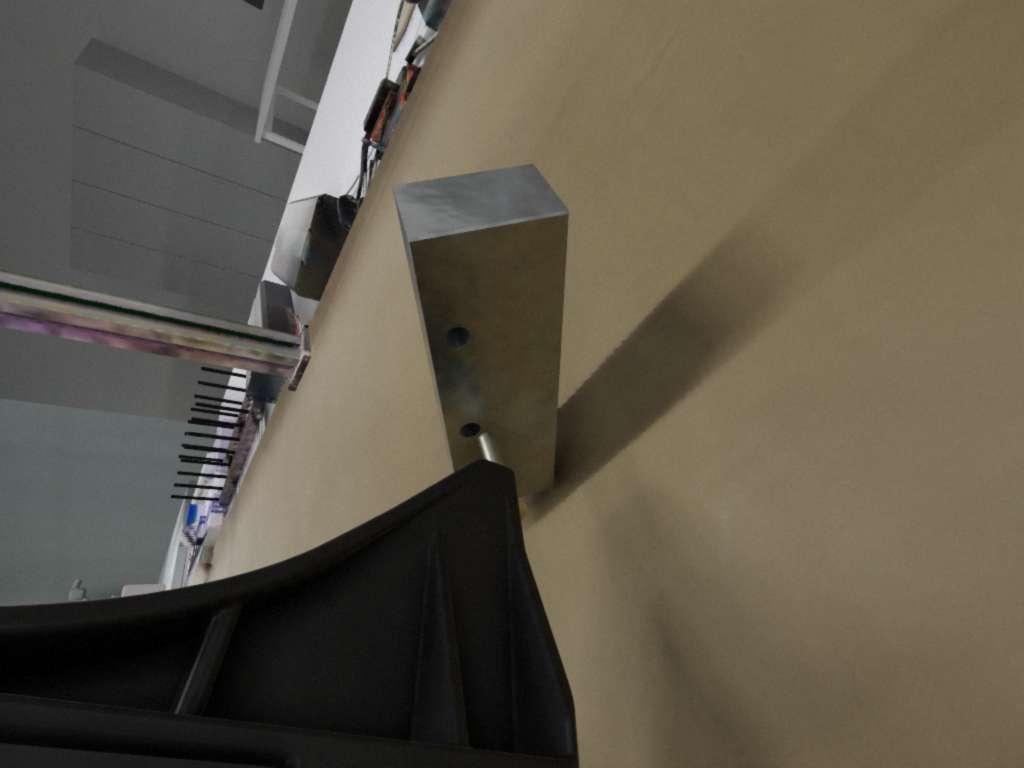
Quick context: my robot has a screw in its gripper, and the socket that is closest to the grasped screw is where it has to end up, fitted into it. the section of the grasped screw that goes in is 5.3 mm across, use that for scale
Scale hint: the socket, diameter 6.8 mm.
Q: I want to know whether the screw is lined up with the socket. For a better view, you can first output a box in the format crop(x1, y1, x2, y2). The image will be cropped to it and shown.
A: crop(420, 380, 520, 480)
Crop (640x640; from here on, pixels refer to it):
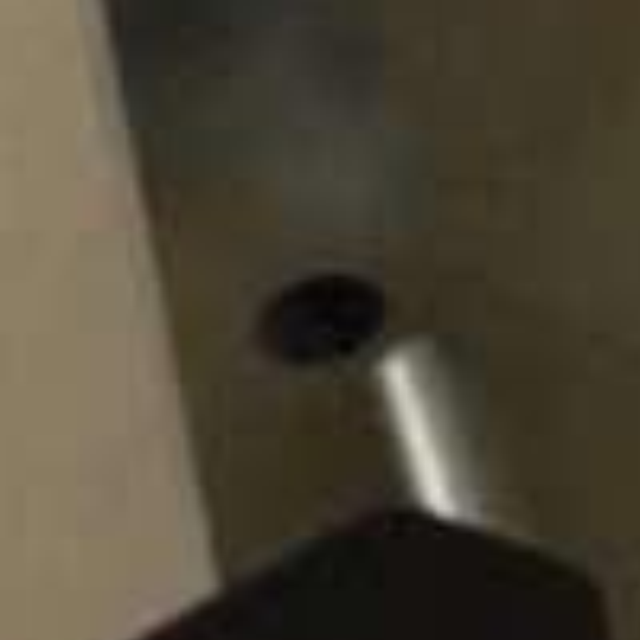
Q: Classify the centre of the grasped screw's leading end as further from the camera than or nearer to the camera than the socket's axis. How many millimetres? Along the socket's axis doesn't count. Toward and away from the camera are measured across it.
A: nearer, 0.6 mm
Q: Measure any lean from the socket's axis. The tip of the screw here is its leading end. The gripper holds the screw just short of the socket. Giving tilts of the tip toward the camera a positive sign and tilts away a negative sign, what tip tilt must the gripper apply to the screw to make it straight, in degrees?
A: -10°
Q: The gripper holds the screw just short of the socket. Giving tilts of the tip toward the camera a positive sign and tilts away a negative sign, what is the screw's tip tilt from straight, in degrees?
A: +10°
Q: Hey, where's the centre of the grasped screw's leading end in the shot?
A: (415, 356)
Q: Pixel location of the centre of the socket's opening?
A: (320, 321)
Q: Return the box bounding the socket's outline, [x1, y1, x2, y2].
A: [253, 275, 386, 365]
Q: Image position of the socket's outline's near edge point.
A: (306, 280)
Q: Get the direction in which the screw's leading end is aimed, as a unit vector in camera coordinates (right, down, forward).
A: [-0.32, -0.79, 0.52]
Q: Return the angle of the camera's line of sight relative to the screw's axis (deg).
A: 63°
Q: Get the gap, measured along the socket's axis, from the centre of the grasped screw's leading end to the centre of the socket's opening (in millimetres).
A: 4.5 mm
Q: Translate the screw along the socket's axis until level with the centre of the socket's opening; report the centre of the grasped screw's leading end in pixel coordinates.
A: (393, 289)
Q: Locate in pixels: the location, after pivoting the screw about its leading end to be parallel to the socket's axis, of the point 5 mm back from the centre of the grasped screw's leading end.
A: (441, 435)
